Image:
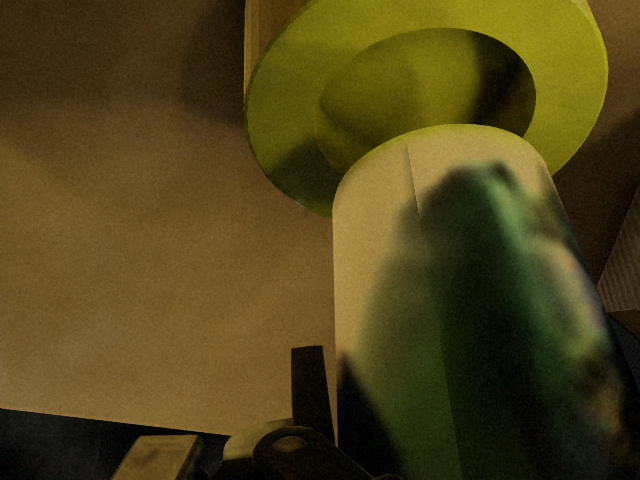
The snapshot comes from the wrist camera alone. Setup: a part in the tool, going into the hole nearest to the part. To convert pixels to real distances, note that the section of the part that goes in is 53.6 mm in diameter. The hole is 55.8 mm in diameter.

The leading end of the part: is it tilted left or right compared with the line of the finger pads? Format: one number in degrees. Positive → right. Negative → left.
1

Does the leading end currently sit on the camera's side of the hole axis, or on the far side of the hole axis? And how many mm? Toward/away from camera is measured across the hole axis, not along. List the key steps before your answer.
Leading end at [436, 187], hole at [423, 119]
Gap along the axis ≈ 18.8 mm
Pushed straight in, it lands at [426, 133]
Its miss has a component of 13.9 px away from the camera
Scale that way ≈ 2.8 px/mm
Offset = 13.9 / 2.8 = 5.0 mm
So: far side, 5.0 mm

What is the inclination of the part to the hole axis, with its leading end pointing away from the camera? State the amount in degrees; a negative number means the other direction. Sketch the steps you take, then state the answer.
Leading end at [436, 187]
50 mm back along its center line: [475, 379]
If it were straight, that would be at [472, 372]
The difference has a component of 8.0 px away from the camera
At about 2.23 px/mm, that's 8.0 / 2.23 = 3.6 mm
Its tail end leans asin(3.6 / 50) = 4° that way, so its leading end points towards the camera
So: -4

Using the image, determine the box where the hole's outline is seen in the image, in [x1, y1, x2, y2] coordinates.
[313, 27, 535, 192]

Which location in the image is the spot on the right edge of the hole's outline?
[536, 95]

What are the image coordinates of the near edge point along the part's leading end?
[424, 122]

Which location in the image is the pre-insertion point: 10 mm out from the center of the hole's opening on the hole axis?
[429, 147]

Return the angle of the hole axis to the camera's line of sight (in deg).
44 deg

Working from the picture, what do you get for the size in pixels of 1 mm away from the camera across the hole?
2.9

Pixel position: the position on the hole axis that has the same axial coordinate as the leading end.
[434, 174]

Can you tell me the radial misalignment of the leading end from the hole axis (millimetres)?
5.0 mm
